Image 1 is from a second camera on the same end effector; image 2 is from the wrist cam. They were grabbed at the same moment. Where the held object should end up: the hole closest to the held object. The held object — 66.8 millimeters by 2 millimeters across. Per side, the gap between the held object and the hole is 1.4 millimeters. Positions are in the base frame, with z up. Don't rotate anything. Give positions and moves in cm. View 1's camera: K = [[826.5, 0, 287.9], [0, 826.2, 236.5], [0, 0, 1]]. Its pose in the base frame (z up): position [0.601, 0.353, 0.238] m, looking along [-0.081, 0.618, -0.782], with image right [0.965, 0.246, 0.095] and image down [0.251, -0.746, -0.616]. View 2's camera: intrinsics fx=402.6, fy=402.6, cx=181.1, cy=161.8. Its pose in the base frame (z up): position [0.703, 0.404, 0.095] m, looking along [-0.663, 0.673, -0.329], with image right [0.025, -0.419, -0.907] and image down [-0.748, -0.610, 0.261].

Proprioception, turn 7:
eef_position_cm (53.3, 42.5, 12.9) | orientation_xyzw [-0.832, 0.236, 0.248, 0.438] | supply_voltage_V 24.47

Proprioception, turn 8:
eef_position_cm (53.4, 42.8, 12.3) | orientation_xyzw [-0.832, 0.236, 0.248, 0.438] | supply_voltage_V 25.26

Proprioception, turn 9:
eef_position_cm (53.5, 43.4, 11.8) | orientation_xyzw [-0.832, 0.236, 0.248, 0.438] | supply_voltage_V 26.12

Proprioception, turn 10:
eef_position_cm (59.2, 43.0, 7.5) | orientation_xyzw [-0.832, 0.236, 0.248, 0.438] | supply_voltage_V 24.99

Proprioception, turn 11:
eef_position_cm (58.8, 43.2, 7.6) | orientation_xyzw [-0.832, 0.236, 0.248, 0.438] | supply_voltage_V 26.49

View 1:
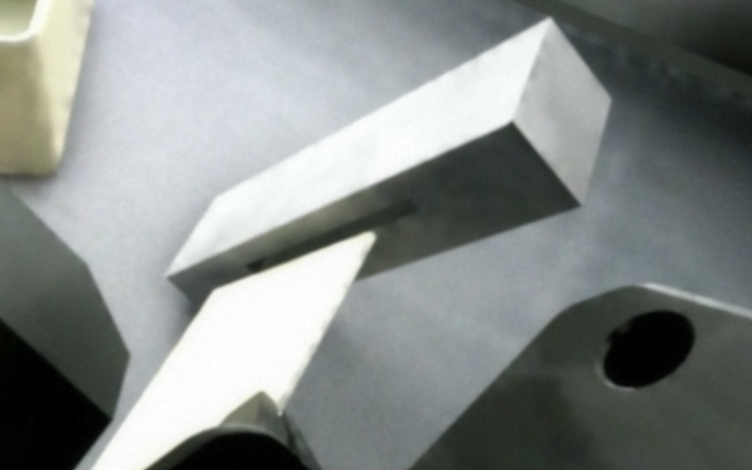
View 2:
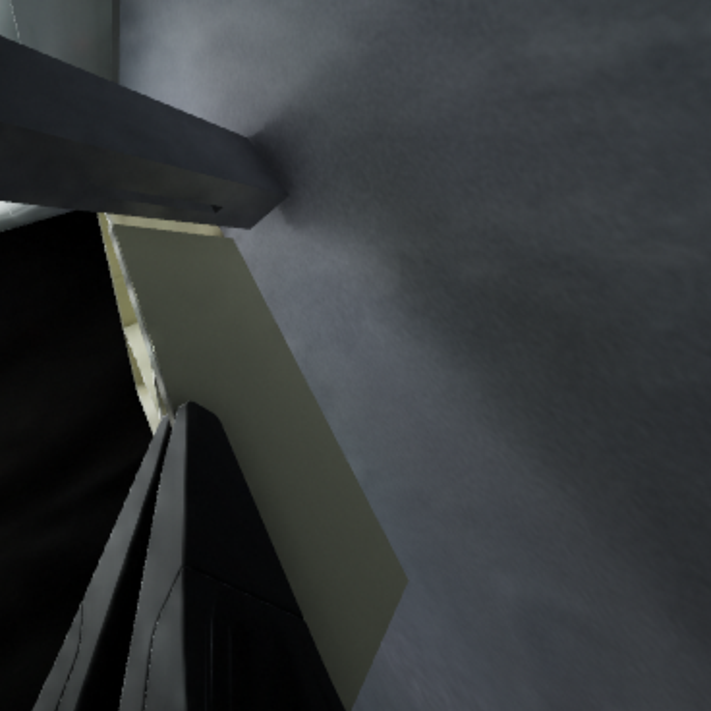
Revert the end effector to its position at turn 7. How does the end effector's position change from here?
(-5.5, -0.7, 5.3)

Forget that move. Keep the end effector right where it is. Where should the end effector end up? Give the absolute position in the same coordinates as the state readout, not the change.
(58.8, 43.2, 7.6)
